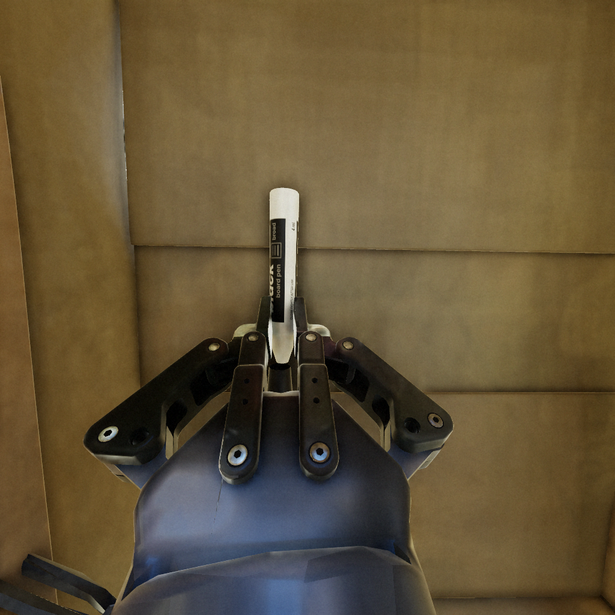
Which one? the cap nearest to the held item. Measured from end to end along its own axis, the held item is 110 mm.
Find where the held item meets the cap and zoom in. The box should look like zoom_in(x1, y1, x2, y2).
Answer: zoom_in(240, 290, 340, 390)
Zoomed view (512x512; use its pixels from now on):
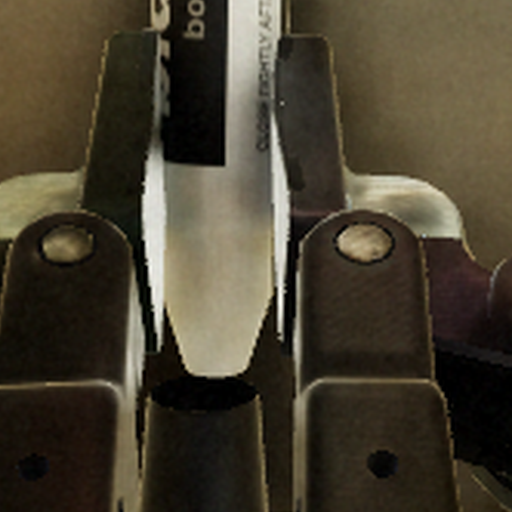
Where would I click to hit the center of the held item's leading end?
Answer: x=216, y=366
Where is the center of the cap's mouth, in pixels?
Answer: x=203, y=395
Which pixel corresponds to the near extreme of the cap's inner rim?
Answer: x=203, y=414
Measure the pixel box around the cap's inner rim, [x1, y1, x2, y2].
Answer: [149, 378, 256, 413]
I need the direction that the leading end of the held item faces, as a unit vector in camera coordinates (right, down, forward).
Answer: [-0.02, 0.99, 0.12]
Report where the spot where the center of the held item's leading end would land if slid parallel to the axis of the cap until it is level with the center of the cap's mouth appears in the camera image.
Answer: x=216, y=401
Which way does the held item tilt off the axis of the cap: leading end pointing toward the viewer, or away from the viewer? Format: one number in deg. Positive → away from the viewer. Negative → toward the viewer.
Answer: 1
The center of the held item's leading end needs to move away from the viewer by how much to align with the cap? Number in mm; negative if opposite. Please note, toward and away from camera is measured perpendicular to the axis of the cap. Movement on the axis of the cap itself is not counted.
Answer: 2
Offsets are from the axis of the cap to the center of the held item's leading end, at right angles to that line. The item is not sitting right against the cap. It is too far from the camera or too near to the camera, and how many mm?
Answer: Too near to the camera, by 2 mm.
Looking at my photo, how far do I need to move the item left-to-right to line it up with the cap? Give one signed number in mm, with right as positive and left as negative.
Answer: -2 mm
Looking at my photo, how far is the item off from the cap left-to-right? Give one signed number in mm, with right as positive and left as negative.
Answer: +2 mm
